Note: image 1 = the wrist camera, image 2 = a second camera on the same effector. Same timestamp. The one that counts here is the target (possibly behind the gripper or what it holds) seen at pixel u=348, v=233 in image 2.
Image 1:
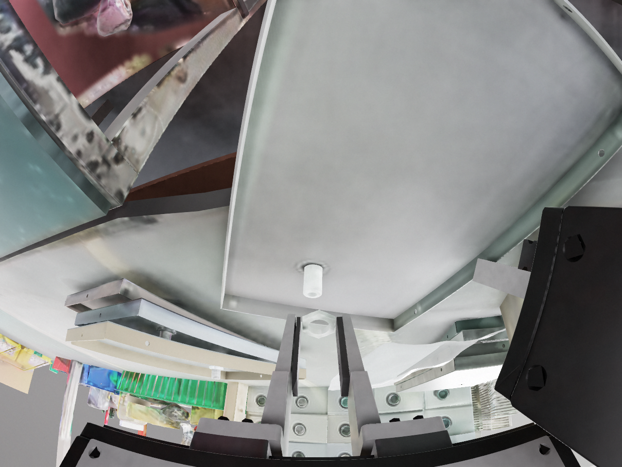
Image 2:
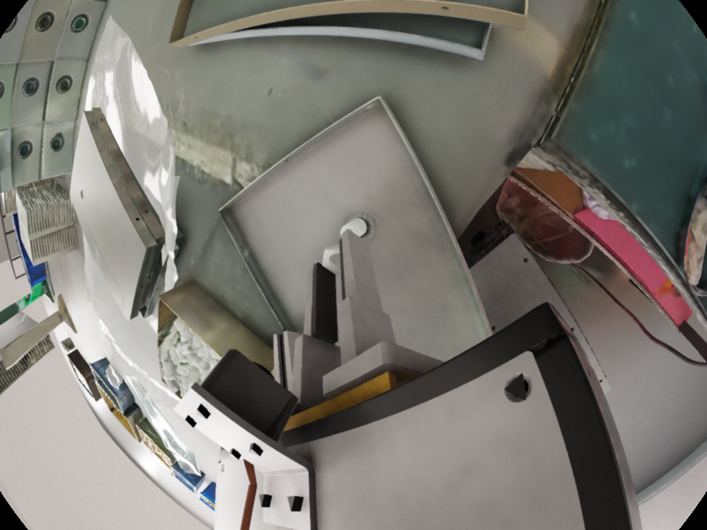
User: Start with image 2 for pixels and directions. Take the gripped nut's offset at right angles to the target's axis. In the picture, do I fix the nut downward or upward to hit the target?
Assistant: Fix it upward in the picture.
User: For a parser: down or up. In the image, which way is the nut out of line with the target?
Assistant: down
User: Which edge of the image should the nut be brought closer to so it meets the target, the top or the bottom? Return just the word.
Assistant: top
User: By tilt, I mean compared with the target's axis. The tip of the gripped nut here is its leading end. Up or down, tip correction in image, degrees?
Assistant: Down 18°
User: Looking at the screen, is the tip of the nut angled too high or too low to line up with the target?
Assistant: Too high
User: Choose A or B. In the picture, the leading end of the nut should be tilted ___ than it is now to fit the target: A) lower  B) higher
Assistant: A
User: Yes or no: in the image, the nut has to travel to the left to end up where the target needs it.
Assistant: Yes
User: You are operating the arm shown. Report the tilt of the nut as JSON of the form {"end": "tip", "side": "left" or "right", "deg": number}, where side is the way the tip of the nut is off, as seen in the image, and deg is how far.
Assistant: {"end": "tip", "side": "left", "deg": 15}
